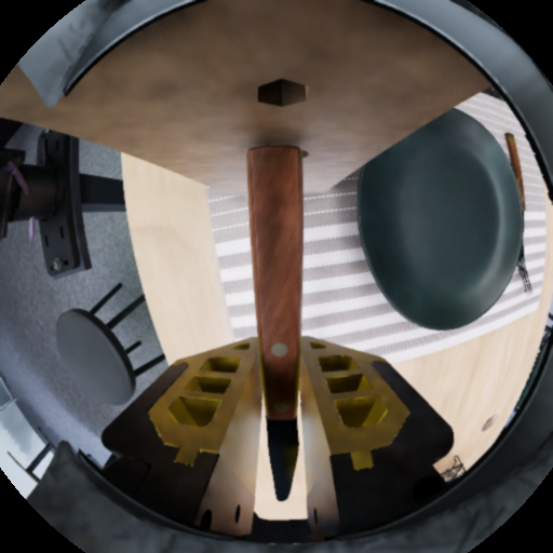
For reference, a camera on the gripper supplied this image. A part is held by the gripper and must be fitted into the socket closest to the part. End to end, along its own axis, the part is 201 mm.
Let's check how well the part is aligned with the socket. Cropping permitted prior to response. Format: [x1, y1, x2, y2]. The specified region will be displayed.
[120, 50, 410, 340]
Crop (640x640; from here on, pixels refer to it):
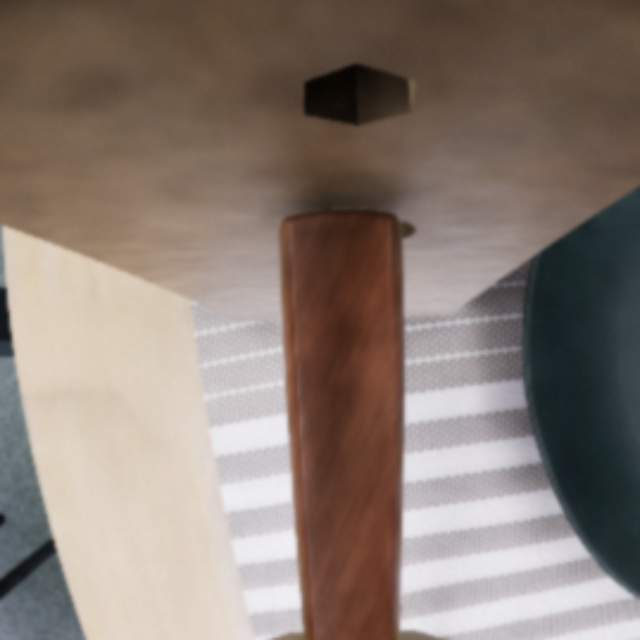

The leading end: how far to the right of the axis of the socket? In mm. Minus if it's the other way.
-2.8

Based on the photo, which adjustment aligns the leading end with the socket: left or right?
right

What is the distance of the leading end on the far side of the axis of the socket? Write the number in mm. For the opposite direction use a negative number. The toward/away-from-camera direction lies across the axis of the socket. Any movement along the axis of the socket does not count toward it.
-12.4

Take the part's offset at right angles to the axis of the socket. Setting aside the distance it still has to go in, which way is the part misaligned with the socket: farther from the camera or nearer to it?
Nearer

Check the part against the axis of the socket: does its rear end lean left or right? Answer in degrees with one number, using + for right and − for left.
0
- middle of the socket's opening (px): [359, 231]
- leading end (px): [339, 211]
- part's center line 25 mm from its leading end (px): [345, 391]
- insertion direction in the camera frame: [-0.03, -0.97, -0.23]
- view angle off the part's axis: 71°
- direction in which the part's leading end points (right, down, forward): [-0.03, -0.97, -0.23]
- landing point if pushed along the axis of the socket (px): [339, 207]
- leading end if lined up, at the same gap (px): [359, 235]
